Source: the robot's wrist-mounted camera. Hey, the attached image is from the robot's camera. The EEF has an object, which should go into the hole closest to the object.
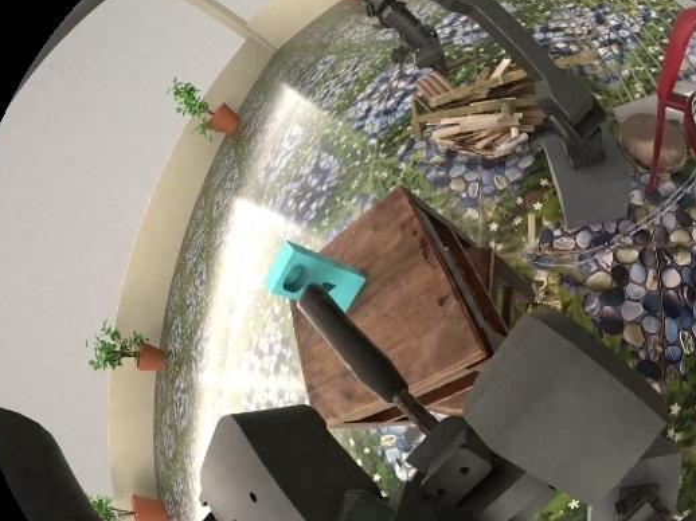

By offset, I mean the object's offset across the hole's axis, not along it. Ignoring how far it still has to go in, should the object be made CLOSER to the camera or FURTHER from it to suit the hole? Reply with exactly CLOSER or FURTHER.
CLOSER

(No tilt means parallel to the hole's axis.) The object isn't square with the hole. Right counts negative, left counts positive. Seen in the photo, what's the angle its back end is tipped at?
-1.8°
